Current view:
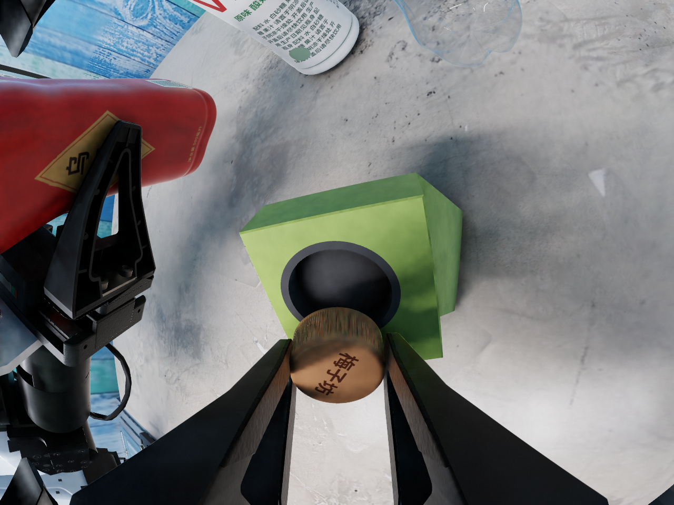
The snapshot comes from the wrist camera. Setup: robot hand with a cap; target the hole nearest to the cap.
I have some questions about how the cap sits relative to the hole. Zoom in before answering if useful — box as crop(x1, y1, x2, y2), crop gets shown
crop(170, 190, 450, 470)
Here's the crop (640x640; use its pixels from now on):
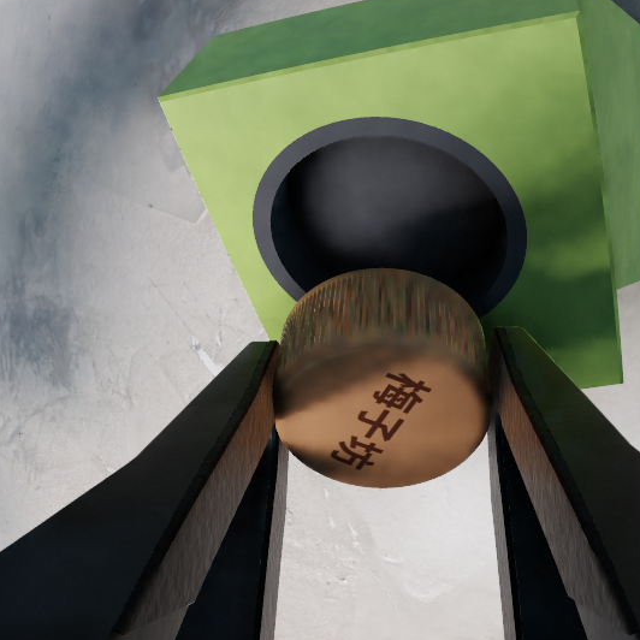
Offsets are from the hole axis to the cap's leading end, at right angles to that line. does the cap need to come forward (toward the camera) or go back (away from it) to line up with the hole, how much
forward, 17.3 mm
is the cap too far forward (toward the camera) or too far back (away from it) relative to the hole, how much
too far back, 17.3 mm
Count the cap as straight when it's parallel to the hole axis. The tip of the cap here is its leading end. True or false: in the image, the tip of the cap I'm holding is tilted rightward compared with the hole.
False
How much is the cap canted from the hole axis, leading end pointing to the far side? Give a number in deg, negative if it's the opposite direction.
7.6
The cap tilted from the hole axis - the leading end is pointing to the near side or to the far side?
far side
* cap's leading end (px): (382, 351)
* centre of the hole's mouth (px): (386, 240)
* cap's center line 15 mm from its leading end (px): (380, 423)
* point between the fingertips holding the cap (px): (383, 369)
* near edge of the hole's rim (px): (406, 138)
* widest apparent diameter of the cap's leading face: 203 px
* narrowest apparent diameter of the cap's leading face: 154 px
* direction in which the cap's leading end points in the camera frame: [0.02, -0.39, 0.92]
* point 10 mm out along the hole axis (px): (376, 288)
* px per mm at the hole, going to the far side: 5.7
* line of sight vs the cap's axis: 40.0°
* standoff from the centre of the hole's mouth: 4.3 mm
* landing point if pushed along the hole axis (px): (386, 331)
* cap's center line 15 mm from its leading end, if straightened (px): (366, 430)
